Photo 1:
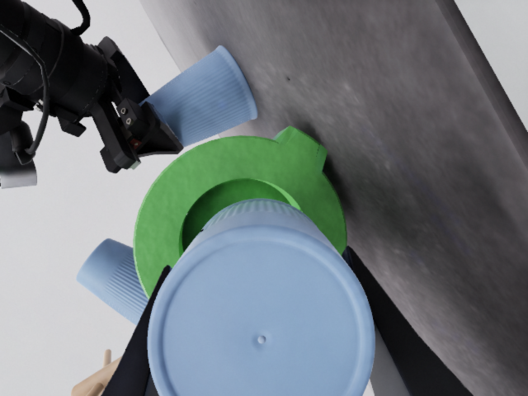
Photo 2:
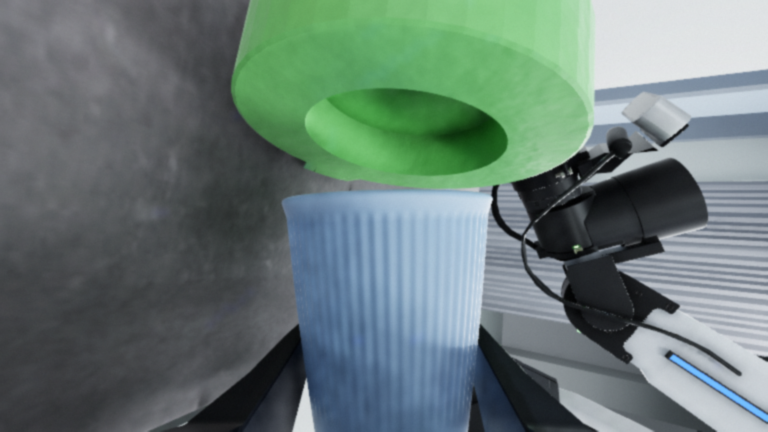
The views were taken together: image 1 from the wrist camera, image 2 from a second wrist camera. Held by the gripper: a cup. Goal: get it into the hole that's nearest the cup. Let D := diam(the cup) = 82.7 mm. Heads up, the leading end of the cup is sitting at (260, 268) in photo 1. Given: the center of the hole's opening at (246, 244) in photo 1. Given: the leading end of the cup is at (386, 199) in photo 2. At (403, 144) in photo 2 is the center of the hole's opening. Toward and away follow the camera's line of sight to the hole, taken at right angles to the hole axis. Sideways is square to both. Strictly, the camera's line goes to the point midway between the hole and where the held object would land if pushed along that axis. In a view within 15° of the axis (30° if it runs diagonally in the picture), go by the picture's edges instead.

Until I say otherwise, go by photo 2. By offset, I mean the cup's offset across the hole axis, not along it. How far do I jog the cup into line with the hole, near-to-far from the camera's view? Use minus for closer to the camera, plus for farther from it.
+8.8 mm
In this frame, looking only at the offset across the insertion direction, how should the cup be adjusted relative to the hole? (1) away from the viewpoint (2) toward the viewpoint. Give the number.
1
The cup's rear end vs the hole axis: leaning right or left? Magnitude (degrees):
8° right
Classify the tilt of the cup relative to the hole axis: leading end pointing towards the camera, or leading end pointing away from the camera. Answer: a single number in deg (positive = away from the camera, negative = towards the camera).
-9
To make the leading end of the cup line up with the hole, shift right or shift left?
right
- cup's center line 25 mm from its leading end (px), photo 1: (260, 276)
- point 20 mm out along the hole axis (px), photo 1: (250, 251)
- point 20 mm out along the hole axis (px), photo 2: (398, 186)
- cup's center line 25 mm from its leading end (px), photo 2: (387, 260)
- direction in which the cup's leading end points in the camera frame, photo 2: [-0.02, -1.00, 0.03]
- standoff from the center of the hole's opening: 28.6 mm
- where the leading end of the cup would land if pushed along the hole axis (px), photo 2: (395, 135)
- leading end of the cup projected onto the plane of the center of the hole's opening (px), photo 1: (253, 256)
